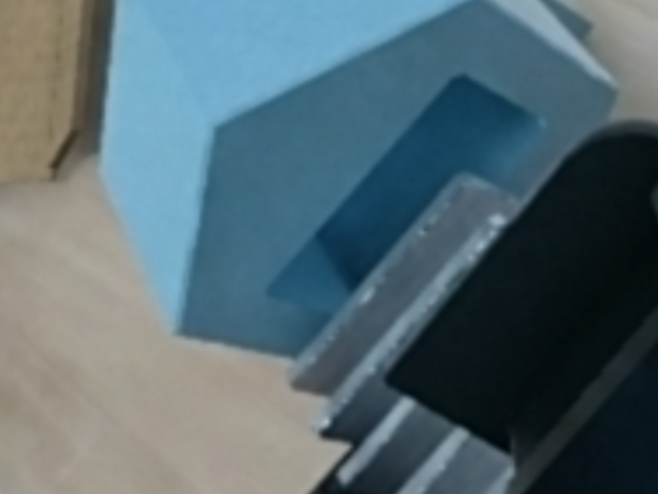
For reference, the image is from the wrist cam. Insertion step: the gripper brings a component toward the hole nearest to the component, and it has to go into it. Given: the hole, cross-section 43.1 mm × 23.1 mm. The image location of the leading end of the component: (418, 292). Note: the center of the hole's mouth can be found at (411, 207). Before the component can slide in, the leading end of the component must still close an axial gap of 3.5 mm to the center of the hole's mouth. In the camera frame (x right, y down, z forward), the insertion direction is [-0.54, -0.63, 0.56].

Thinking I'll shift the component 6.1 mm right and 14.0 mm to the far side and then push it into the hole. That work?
No. That move goes the wrong way. Tilt the component's tail end 3° to the far side, pivoting on its leading end. Move the component 6.1 mm right and 14.0 mm to the near side. Then push it straight in.

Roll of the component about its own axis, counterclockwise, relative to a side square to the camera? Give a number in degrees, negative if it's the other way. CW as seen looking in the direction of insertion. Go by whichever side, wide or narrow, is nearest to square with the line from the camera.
24

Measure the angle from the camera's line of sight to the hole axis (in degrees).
51

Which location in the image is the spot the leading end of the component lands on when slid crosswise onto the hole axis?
(422, 222)
